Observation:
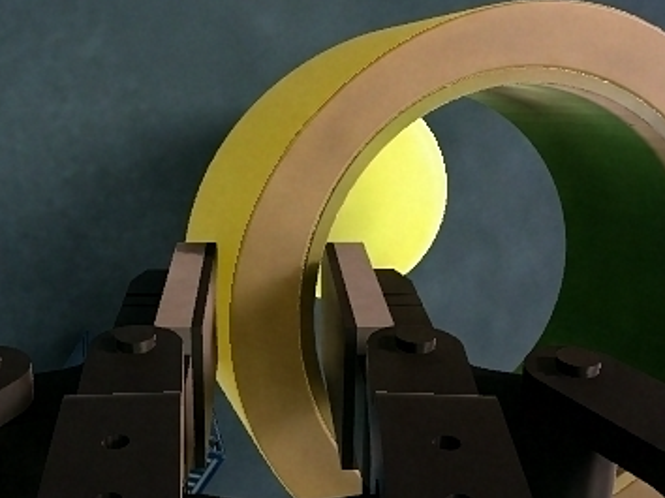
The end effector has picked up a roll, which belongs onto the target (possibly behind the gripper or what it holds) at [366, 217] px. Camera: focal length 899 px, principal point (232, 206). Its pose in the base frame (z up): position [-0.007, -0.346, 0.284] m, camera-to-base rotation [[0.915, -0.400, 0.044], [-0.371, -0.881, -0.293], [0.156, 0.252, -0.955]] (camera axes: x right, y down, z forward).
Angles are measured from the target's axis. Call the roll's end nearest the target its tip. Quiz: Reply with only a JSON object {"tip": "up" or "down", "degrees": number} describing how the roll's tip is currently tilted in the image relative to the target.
{"tip": "down", "degrees": 8}
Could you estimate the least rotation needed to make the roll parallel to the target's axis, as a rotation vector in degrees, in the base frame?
[7, -5, 0]
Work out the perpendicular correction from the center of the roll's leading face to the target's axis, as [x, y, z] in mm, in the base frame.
[-0.3, -0.7, 0.0]
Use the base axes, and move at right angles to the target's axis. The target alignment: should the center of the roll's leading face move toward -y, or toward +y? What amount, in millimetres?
-y, 0.7 mm
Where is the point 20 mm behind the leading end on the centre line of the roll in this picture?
(452, 271)
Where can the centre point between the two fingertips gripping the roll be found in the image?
(270, 310)
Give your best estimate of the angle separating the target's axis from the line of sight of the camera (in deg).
23°
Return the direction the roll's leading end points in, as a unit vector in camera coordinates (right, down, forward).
[-0.20, -0.11, 0.97]
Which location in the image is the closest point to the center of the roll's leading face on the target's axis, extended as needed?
(413, 258)
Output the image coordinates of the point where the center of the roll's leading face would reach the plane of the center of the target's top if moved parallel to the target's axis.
(366, 214)
